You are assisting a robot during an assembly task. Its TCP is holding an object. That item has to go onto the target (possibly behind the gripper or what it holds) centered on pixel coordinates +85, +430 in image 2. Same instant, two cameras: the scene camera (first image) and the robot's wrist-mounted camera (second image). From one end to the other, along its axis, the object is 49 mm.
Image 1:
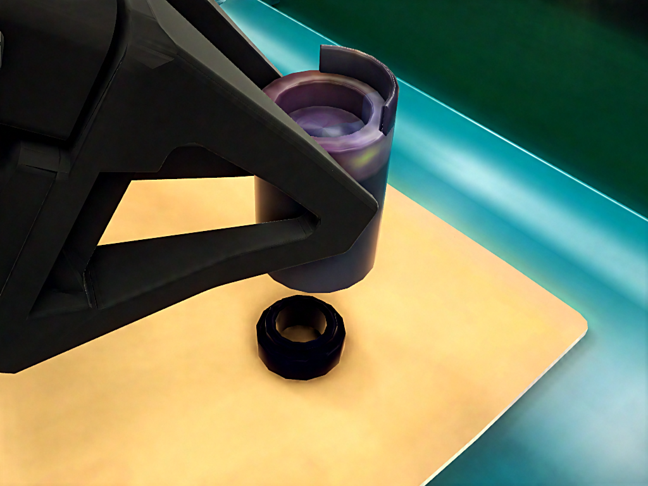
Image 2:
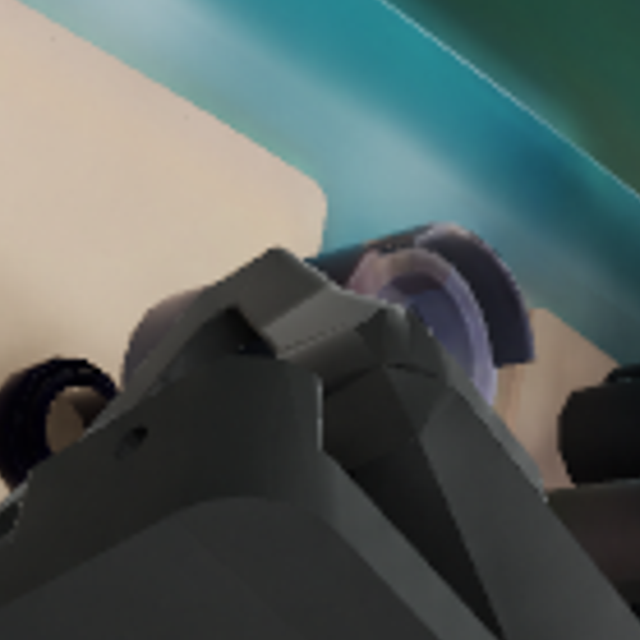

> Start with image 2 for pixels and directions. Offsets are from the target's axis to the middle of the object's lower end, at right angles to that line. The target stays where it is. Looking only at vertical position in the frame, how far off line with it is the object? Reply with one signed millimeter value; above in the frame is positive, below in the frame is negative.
+2.3 mm
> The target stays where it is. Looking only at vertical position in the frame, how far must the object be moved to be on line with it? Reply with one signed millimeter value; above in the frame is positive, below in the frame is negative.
-2.3 mm
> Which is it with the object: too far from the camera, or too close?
Too far from the camera, 3.0 mm.
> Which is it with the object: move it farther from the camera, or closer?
Move it closer to the camera, 3.0 mm.
